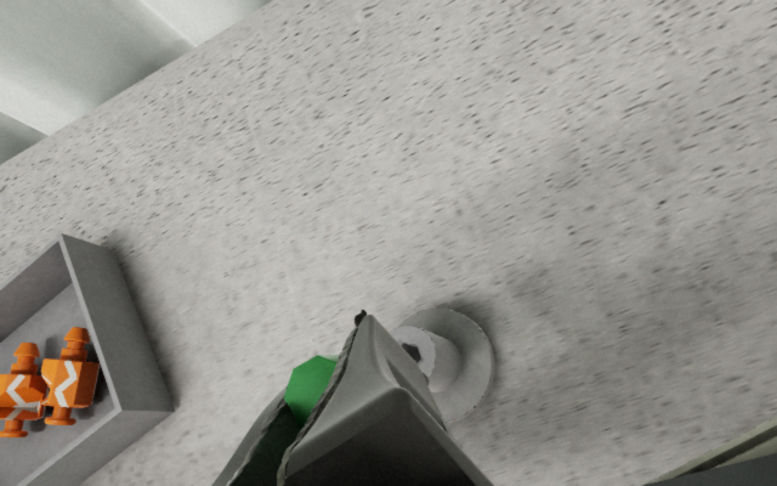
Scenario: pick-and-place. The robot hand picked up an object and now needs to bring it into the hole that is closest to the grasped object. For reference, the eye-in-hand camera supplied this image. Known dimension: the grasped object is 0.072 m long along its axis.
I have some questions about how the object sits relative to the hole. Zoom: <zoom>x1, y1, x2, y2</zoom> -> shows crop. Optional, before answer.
<zoom>350, 290, 530, 470</zoom>
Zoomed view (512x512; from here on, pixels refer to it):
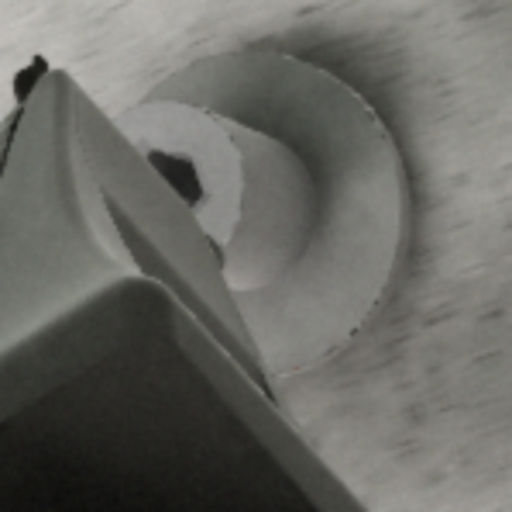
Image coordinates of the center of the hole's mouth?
(161, 186)
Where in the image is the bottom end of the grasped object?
(213, 260)
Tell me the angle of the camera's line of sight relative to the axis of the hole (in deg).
21°
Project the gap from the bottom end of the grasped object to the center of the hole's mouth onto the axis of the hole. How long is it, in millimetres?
14 mm
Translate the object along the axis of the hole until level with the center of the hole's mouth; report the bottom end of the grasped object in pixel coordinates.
(251, 267)
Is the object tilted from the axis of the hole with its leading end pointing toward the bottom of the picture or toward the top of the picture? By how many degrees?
Hard to tell from this view: probably between 34° up and 6° down. A closer look or another angle would help.
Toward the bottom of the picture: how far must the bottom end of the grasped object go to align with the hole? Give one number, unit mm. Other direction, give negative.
-7
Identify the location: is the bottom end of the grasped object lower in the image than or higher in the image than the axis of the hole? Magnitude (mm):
Lower, 7 mm
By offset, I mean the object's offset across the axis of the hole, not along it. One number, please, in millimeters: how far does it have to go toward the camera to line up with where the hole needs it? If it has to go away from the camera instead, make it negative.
-14 mm
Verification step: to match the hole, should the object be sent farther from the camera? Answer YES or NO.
YES
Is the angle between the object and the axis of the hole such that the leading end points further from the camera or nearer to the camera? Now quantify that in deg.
Unclear from this view: probably between 28° nearer and 12° further. I'd look again from closer, or from another side.
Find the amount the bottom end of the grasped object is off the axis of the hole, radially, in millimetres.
15 mm
